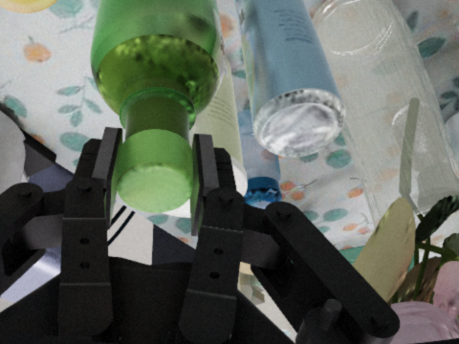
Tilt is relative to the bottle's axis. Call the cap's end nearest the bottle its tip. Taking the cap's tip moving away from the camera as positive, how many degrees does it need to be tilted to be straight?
-7°
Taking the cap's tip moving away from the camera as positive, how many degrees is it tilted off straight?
7°
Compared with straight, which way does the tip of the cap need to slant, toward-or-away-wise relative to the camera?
Toward the camera
